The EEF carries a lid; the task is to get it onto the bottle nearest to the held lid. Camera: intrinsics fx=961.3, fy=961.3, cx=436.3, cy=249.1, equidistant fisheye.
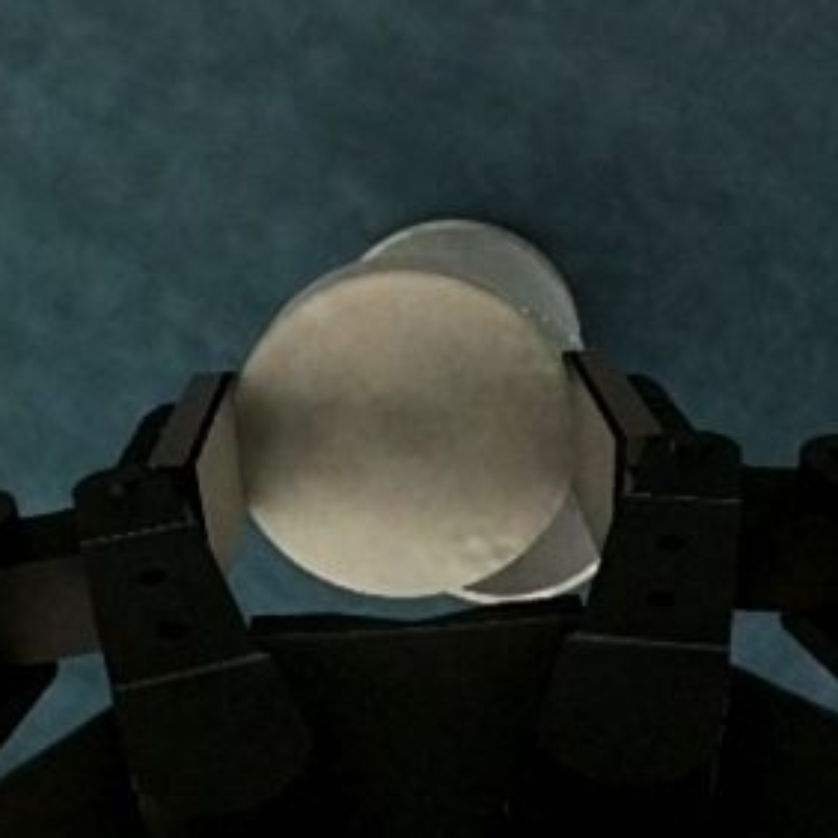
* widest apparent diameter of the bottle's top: 262 px
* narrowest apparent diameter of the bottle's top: 228 px
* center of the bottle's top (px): [515, 494]
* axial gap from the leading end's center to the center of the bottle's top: 3 mm
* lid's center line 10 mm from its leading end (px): [403, 425]
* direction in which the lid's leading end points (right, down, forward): [-0.05, -0.15, 0.99]
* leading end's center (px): [402, 406]

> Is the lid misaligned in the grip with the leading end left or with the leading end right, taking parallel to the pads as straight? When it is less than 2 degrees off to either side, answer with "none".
none
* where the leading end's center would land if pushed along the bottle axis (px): [401, 401]

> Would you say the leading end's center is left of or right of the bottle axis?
left

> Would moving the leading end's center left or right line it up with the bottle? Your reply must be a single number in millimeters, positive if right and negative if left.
16

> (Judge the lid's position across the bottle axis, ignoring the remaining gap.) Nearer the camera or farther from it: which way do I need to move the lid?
Farther from it.

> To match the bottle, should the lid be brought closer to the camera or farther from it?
Farther

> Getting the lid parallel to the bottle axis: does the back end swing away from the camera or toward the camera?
away
